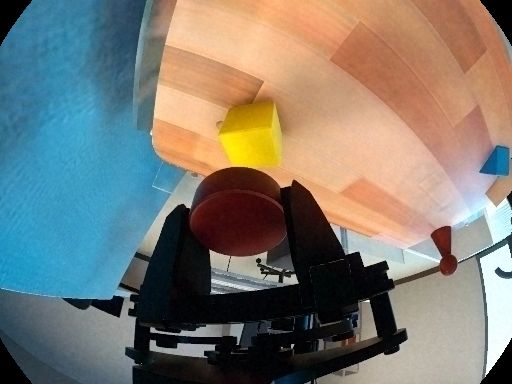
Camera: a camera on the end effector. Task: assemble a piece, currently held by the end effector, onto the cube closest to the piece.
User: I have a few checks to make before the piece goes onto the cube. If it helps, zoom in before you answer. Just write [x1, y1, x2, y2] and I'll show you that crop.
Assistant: [180, 110, 360, 290]
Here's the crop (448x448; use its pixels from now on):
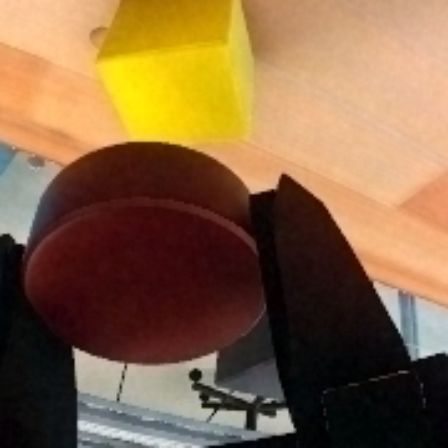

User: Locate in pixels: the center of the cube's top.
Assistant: [174, 102]

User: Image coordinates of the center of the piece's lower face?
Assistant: [148, 232]

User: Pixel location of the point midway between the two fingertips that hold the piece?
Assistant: [145, 245]

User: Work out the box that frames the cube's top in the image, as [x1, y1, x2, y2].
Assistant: [91, 42, 249, 150]

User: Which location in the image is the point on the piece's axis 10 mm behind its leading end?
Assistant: [146, 271]

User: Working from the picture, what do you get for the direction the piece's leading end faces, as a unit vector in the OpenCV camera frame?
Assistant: [-0.03, -0.64, 0.77]

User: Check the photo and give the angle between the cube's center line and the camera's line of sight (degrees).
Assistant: 43.7

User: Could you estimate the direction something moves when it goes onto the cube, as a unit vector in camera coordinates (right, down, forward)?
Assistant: [0.12, -0.81, 0.58]

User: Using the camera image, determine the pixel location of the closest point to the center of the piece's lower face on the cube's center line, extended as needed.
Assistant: [148, 226]

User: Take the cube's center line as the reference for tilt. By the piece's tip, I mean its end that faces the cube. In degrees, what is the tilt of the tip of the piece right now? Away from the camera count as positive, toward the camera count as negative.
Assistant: +16.4°

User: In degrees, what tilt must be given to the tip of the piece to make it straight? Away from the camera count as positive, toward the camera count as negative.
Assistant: -16.4°

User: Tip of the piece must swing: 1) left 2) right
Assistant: 2

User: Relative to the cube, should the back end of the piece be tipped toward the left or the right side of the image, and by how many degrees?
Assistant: Toward the left side, 6.0 degrees

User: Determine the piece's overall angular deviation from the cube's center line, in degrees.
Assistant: 17.4
